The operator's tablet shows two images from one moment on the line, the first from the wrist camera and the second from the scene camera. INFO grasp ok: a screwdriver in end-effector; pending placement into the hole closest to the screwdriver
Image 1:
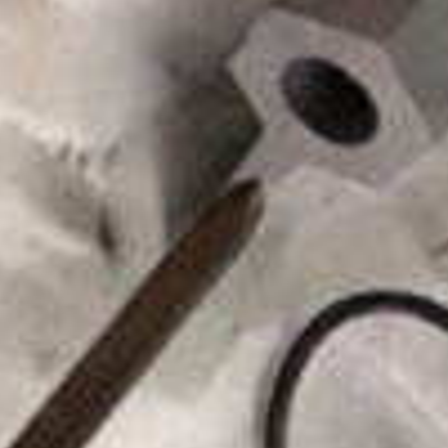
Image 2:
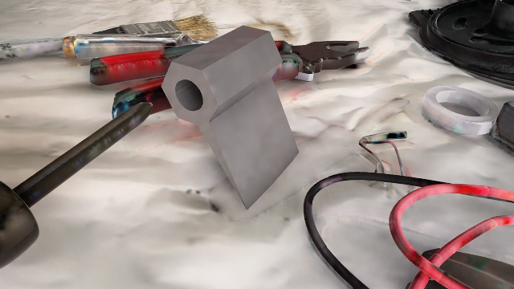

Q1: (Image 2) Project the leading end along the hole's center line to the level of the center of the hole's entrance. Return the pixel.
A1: x=183, y=85
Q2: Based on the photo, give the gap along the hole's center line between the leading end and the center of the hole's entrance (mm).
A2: 16 mm
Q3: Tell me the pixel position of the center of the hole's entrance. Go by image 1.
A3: x=328, y=102
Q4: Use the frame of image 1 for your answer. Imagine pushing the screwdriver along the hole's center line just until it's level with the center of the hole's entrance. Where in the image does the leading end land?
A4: x=341, y=84
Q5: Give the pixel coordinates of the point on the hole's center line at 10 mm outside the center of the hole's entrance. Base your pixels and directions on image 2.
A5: x=169, y=107
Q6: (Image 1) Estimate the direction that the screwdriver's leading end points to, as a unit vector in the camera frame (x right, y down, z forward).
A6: [0.64, -0.71, 0.30]
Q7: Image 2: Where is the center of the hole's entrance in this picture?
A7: x=188, y=95
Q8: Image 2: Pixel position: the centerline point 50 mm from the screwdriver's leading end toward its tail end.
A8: x=12, y=203
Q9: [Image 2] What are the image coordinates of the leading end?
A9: x=151, y=104
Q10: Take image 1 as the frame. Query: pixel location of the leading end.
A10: x=261, y=180
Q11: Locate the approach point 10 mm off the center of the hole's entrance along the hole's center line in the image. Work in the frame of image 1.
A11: x=278, y=161
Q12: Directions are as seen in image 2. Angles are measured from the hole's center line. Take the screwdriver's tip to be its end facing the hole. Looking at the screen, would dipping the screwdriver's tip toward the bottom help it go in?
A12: Yes
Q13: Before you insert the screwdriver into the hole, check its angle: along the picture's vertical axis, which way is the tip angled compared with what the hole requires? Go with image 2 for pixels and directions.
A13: Up
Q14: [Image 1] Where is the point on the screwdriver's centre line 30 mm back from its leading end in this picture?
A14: x=88, y=386
